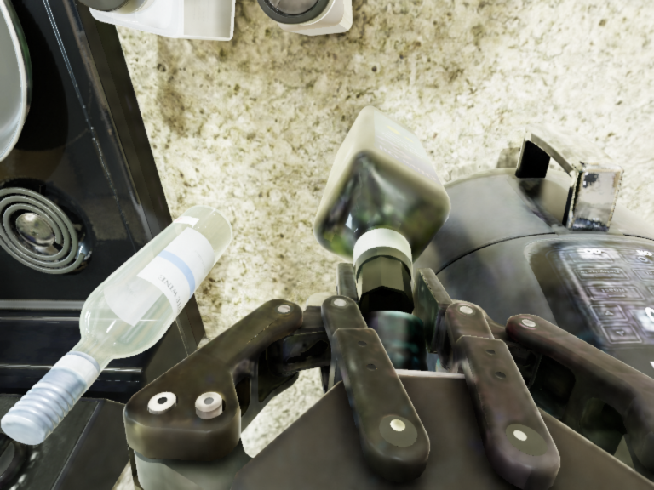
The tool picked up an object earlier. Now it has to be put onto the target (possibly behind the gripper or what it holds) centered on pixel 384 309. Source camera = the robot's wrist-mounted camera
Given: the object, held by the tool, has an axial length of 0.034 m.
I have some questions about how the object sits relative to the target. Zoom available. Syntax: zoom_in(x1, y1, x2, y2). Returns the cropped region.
zoom_in(330, 250, 450, 370)
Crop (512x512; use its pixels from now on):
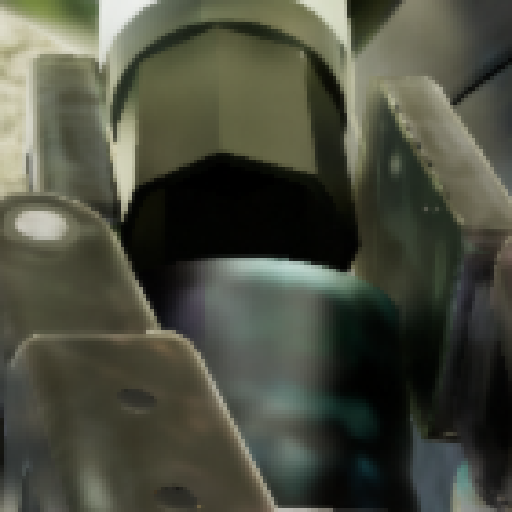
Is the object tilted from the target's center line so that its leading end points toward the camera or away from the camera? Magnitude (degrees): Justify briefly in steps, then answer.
If it were straight, the object would be seen about 41° from end-on
It's seen about 67° from end-on
Its back end leans 67 - 41 = 26° away from the camera, so its leading end points toward the camera
=> Toward, 26°
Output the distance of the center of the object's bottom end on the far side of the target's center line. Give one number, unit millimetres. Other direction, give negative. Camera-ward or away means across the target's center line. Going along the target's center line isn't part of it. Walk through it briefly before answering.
Leading end at (238, 324), target at (232, 253)
Gap along the axis ≈ 10.6 mm
Pushed straight on, it lands at (235, 256)
Its miss has a component of 3.0 px away from the camera
Scale that way ≈ 7.62 px/mm
Offset = 3.0 / 7.62 = 0.4 mm
=> 0.4
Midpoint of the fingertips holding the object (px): (222, 142)
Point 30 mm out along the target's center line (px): (240, 469)
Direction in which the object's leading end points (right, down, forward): [0.05, -0.82, 0.57]
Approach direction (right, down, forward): [0.11, -0.47, 0.87]
